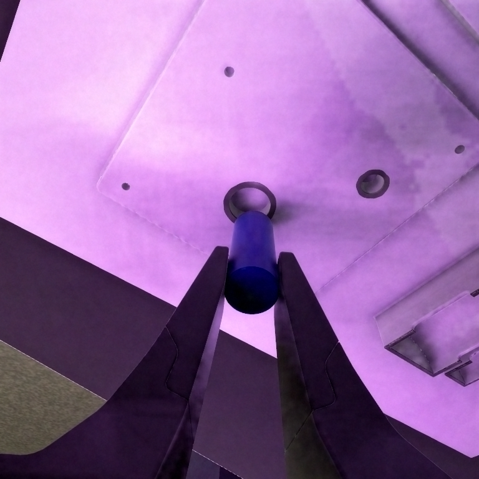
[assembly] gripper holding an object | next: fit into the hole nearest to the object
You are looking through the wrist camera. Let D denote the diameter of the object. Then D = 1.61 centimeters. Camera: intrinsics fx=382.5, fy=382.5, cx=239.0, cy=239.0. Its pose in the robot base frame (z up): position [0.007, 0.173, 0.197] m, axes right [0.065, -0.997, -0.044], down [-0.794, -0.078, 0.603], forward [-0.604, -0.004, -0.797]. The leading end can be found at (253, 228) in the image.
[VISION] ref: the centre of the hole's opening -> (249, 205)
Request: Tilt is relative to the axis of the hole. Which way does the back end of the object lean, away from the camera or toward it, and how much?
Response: Toward the camera, 14 degrees.
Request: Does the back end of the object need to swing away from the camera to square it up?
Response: Yes
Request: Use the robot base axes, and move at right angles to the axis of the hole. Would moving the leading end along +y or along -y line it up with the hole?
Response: +y
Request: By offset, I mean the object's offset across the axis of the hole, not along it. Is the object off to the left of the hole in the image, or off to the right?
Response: It's off to the right.
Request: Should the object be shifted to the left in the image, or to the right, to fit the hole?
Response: It should be shifted to the left.
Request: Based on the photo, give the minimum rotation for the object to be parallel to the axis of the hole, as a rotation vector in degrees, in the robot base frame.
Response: [1, -14, 0]
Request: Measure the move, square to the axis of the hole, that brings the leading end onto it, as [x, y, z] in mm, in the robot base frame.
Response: [6.1, 2.1, 0.0]
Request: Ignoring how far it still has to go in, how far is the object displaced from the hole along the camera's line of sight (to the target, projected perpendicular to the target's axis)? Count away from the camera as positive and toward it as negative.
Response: +6 mm
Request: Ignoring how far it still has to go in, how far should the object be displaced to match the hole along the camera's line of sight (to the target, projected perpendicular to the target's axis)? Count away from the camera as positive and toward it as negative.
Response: -6 mm
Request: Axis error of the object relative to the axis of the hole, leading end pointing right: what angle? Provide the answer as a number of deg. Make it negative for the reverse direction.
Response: 0
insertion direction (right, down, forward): [0.04, -0.60, 0.80]
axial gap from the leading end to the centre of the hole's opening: 8 mm
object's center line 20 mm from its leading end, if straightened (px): (252, 260)
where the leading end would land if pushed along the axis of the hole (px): (253, 218)
